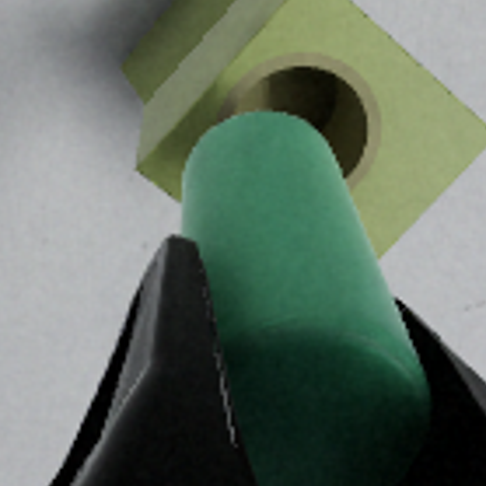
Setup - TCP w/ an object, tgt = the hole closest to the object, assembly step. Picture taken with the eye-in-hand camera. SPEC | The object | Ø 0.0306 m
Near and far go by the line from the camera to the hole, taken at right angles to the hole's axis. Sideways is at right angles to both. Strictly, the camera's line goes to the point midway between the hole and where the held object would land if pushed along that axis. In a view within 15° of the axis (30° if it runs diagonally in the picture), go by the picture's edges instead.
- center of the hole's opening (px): (299,134)
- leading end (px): (260,179)
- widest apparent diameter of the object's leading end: 154 px
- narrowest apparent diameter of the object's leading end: 137 px
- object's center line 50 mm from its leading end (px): (291,361)
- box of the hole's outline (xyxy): [228, 66, 368, 200]
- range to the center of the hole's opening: 16.7 cm
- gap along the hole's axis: 26 mm
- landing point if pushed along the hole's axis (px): (247,135)
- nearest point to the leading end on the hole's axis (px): (320,178)
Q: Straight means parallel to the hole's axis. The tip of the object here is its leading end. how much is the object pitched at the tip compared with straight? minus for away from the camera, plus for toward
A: +4°
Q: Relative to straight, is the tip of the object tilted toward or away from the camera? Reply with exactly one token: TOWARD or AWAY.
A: TOWARD
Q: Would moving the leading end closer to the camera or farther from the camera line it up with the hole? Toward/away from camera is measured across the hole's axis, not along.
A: farther
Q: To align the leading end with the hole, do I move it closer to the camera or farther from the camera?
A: farther
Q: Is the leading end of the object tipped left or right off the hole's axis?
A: right
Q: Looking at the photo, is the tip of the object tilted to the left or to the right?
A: To the right.
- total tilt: 5°
